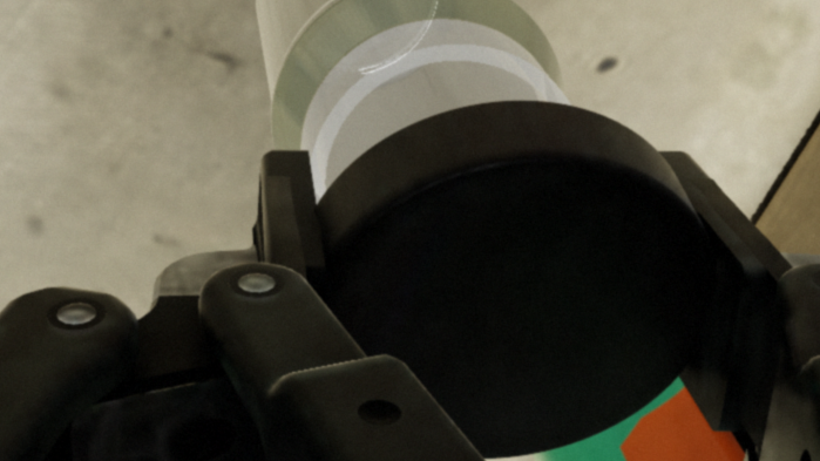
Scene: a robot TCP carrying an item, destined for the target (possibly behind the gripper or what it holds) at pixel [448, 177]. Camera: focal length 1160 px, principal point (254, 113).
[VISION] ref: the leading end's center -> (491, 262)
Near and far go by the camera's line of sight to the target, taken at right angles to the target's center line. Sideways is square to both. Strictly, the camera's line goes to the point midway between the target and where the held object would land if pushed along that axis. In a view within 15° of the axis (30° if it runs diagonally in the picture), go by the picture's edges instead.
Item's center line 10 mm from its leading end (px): (508, 316)
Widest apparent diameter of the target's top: 281 px
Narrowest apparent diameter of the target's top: 249 px
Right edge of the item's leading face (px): (682, 190)
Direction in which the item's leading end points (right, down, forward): [-0.03, -0.56, 0.83]
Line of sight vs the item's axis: 43.0°
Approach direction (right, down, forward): [-0.05, -0.36, 0.93]
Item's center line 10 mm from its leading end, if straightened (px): (511, 301)
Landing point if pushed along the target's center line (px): (457, 193)
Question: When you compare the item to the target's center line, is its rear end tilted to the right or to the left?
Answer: Left
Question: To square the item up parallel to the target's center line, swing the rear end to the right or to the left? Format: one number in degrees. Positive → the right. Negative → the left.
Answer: +6.4
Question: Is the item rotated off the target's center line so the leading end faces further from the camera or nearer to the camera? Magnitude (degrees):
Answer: 11.2° nearer
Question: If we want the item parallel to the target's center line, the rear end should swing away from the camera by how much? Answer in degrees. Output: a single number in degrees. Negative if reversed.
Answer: -11.2
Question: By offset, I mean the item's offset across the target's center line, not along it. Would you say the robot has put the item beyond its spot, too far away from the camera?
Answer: Yes
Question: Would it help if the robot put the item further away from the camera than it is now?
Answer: No
